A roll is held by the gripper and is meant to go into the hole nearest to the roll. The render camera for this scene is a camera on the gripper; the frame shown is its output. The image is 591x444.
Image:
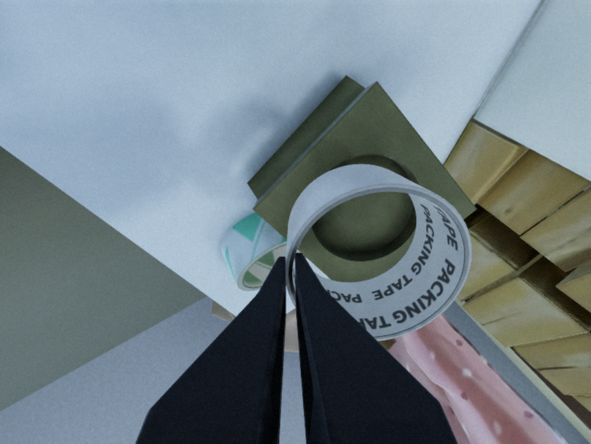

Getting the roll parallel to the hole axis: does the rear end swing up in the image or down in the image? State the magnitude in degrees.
2° up
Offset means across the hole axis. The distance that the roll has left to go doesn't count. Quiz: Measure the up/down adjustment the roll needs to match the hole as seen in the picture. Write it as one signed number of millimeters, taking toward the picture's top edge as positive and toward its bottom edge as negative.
+1.7 mm
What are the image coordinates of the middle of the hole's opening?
x=365, y=212
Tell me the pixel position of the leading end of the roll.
x=354, y=231
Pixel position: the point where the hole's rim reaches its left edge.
x=309, y=212
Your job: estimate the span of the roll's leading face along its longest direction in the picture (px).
136
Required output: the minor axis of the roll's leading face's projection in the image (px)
119
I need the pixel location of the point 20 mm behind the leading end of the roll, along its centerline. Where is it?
x=362, y=246
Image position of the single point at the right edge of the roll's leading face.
x=420, y=231
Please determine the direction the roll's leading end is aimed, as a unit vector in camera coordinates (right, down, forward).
[0.00, -0.38, 0.92]
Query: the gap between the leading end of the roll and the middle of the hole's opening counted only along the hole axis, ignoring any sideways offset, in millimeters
33.6
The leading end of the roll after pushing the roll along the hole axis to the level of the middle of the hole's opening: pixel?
x=344, y=214
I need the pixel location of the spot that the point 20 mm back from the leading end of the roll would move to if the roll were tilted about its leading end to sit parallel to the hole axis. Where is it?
x=362, y=245
